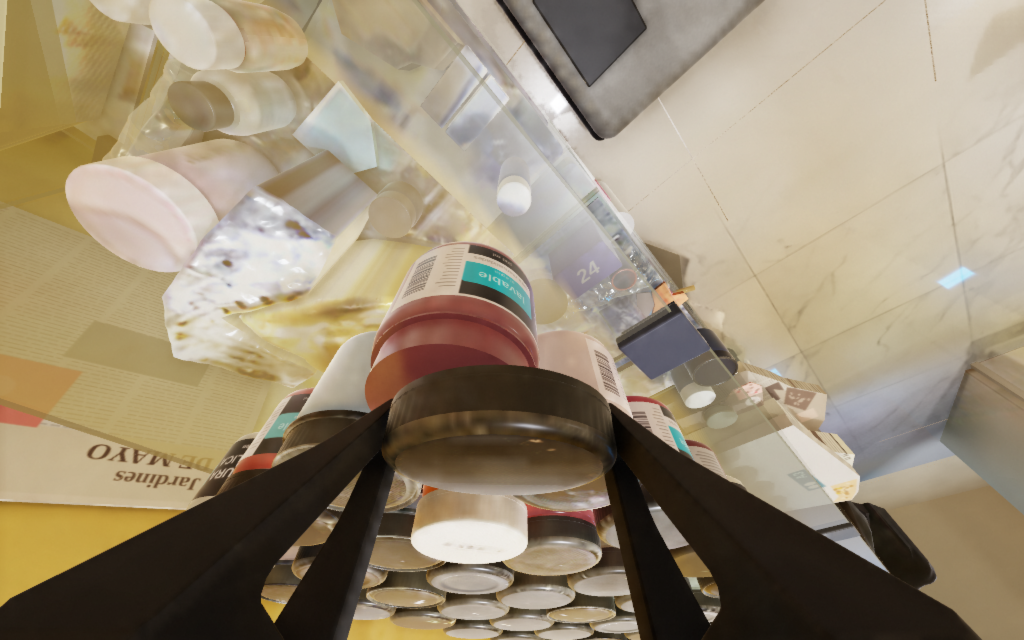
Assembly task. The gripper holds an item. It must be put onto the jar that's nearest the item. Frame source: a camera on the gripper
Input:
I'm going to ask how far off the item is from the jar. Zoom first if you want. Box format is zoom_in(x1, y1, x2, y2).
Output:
zoom_in(210, 70, 780, 640)
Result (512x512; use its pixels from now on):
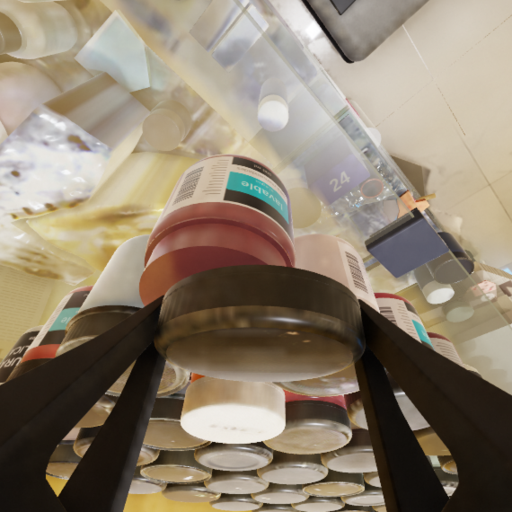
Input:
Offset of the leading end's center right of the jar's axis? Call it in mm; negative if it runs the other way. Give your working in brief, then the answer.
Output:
Leading end at (261, 315), jar at (215, 300)
Gap along the axis ≈ 12.6 mm
Pushed straight on, it lands at (262, 288)
Its miss has a component of 45.3 px right
Scale that way ≈ 2.48 px/mm
Offset = 45.3 / 2.48 = 18.3 mm
Answer: 18.3
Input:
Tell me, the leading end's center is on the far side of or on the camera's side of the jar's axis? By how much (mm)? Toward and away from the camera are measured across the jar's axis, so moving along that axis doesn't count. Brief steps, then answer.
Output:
Leading end at (261, 315), jar at (215, 300)
Gap along the axis ≈ 12.6 mm
Pushed straight on, it lands at (262, 288)
Its miss has a component of 16.5 px towards the camera
Scale that way ≈ 1.58 px/mm
Offset = 16.5 / 1.58 = 10.4 mm
Answer: camera's side, 10.4 mm
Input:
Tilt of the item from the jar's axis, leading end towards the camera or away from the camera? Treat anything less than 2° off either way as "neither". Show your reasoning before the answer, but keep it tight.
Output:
Leading end at (261, 315)
10 mm back along its center line: (260, 344)
If it were straight, that would be at (260, 341)
The difference has a component of 3.4 px away from the camera
At about 1.62 px/mm, that's 3.4 / 1.62 = 2.1 mm
Its rear end leans asin(2.1 / 10) = 12° that way, so its leading end points towards the camera
Answer: towards
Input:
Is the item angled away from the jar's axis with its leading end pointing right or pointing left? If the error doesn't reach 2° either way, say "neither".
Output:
neither
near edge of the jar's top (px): (217, 245)
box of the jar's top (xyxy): [138, 246, 289, 340]
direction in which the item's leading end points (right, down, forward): [0.01, -0.77, 0.64]
